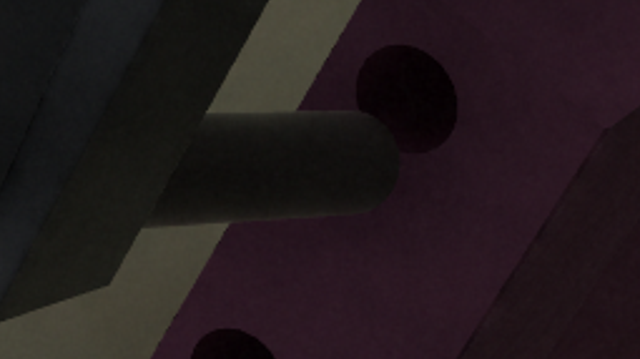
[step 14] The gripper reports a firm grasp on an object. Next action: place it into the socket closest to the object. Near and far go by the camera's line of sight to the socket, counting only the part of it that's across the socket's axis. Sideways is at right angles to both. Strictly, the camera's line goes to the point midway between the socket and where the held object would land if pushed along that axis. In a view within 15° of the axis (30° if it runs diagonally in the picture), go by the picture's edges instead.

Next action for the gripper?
Tilt the object's rear end 12° toward the bottom of the picture and 14° away from the viewer, pivoting on its leading end. Move the object 2.7 mm toward the top of the picture. Then slide it straight in.
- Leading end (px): [358, 162]
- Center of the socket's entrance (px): [406, 99]
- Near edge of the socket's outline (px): [446, 71]
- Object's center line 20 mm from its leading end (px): [280, 165]
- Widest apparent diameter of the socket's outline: 115 px
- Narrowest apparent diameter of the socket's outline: 96 px
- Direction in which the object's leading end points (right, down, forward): [0.45, -0.07, 0.89]
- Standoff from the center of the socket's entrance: 15.1 mm
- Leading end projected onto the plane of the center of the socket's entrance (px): [423, 117]
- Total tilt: 19°
